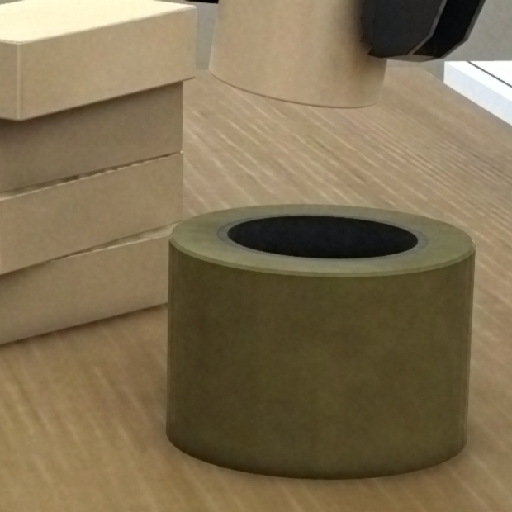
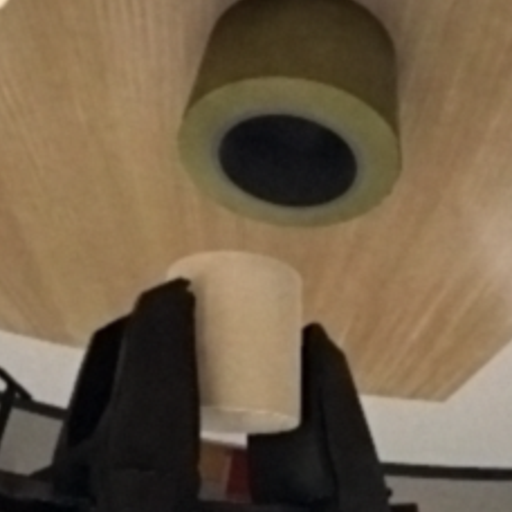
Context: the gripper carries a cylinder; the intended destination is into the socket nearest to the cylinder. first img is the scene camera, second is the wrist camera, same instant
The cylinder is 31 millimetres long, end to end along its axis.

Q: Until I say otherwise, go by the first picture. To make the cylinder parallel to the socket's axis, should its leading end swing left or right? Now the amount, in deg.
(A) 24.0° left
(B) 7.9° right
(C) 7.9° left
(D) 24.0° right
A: B
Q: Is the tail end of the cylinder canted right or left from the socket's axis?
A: Right
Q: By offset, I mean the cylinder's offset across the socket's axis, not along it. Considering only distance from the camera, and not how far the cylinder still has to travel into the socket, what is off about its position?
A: It is too close to the camera
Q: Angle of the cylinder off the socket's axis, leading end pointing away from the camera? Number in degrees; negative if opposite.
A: 2.4
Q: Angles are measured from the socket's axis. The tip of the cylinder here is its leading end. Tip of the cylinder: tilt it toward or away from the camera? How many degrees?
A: Toward, 2.4°
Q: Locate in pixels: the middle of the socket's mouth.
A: (322, 236)
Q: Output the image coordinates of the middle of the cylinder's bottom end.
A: (294, 84)
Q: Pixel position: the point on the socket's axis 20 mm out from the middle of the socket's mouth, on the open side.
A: (326, 120)
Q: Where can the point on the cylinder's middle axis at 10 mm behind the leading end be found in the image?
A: (304, 25)
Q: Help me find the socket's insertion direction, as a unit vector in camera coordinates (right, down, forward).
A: [-0.04, 0.96, 0.28]
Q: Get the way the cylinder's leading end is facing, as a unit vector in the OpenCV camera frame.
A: [-0.17, 0.93, 0.31]
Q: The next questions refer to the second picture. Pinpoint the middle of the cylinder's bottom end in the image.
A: (235, 279)
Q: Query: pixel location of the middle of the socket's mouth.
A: (287, 164)
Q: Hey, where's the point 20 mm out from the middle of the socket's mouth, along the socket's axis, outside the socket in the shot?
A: (276, 237)
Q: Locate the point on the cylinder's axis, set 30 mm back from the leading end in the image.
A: (227, 418)
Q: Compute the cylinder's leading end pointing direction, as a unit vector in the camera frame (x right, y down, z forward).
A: [0.05, -0.83, 0.55]
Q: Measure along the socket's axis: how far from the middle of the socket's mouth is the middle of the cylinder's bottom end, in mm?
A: 27.5 mm
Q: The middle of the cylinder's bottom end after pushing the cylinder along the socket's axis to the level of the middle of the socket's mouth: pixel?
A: (254, 179)
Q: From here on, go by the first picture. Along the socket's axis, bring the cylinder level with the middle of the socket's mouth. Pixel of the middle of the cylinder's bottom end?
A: (289, 247)
